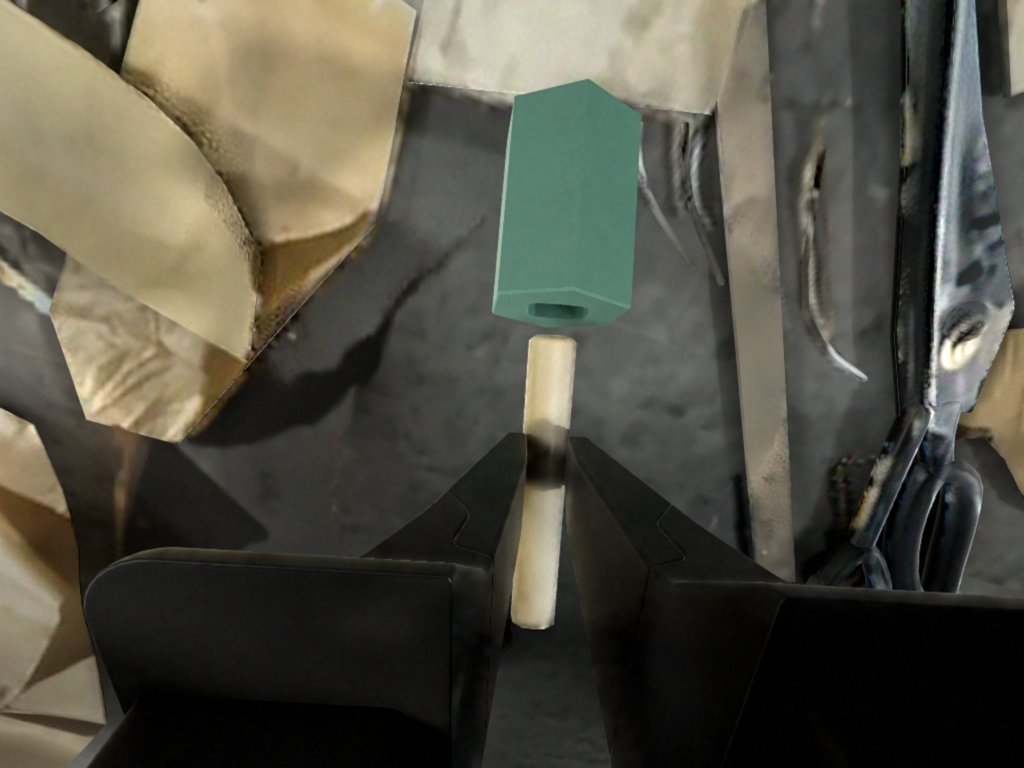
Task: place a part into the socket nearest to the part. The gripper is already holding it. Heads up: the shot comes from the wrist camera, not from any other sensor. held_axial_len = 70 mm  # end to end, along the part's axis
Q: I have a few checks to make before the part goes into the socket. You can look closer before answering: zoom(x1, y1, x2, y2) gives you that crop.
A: zoom(440, 280, 720, 560)
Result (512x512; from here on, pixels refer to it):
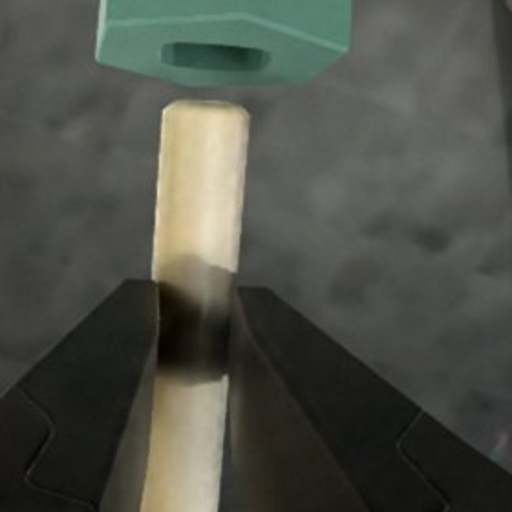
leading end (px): [207, 102]
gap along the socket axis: 3.9 mm
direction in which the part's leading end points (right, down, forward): [0.06, -0.99, -0.16]
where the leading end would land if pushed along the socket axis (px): [209, 71]
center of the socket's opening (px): [214, 57]
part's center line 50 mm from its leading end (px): [179, 481]

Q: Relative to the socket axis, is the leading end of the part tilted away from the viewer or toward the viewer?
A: toward

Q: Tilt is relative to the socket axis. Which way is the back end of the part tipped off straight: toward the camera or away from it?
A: The back end is tipped away from the camera.

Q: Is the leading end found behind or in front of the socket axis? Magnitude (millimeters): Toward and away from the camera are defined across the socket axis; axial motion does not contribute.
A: behind, 6.4 mm
